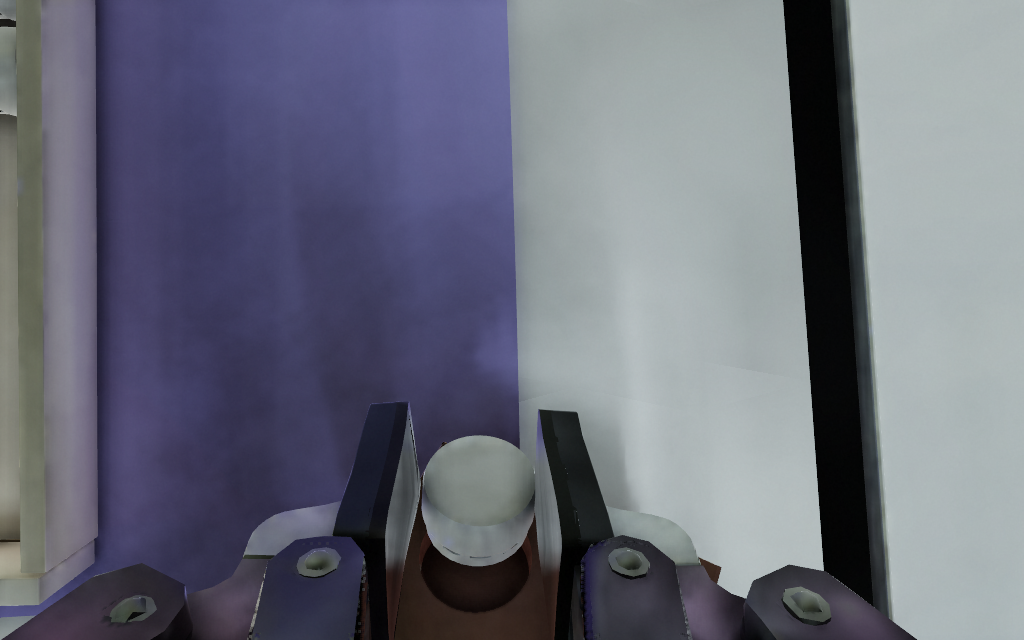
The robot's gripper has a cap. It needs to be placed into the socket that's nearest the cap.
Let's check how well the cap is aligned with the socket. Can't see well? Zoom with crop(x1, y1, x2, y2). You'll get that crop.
crop(370, 420, 590, 640)
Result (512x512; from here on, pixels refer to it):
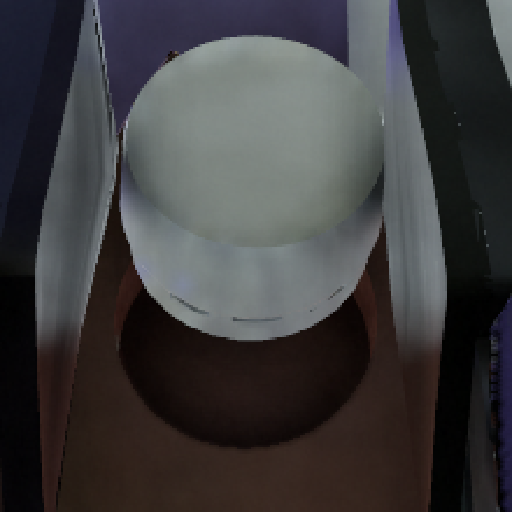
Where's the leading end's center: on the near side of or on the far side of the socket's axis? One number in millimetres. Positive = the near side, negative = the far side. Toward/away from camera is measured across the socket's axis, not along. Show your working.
Leading end at (250,232), socket at (246,314)
Gap along the axis ≈ 8.2 mm
Pushed straight in, it lands at (248,274)
Its miss has a component of 40.2 px to the far side
Scale that way ≈ 10.82 px/mm
Offset = 40.2 / 10.82 = 3.7 mm
Answer: -3.7
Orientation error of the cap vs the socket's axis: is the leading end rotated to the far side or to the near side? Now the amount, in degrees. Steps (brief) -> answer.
If it were straight, the cap would be seen about 26° from end-on
It's seen about 34° from end-on
Its back end leans 34 - 26 = 8° to the far side, so its leading end points to the near side
Answer: near side, 8°
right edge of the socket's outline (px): (377,318)
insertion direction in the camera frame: [-0.06, 0.67, 0.74]
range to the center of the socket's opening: 15.0 cm
